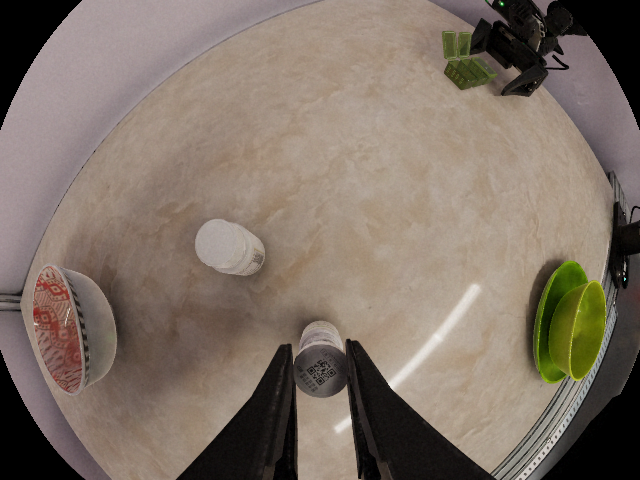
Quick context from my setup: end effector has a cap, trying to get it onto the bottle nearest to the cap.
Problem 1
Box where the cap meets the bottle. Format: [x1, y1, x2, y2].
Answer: [250, 310, 360, 420]
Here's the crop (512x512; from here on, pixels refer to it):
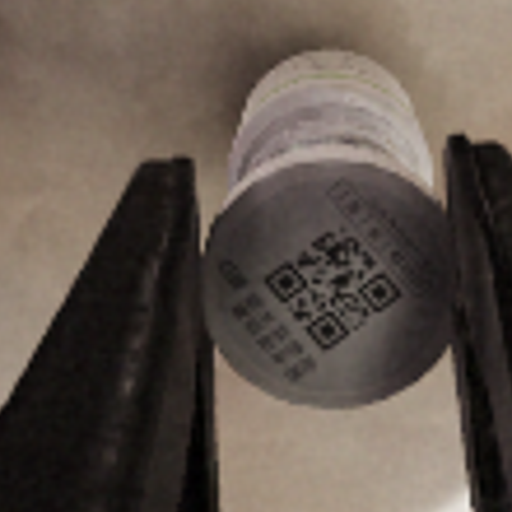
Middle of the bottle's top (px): x=331, y=217
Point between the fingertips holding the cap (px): x=326, y=201
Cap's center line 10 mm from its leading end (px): x=332, y=284
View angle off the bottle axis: 18 degrees
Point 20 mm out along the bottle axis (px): x=332, y=272
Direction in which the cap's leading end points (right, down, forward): [0.00, 0.36, 0.93]
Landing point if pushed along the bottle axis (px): x=330, y=195
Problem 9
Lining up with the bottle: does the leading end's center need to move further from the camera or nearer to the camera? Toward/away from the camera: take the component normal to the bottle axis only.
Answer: Further
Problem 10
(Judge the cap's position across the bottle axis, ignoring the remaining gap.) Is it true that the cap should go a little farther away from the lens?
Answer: Yes
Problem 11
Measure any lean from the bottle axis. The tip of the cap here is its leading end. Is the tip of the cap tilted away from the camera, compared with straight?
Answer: Yes
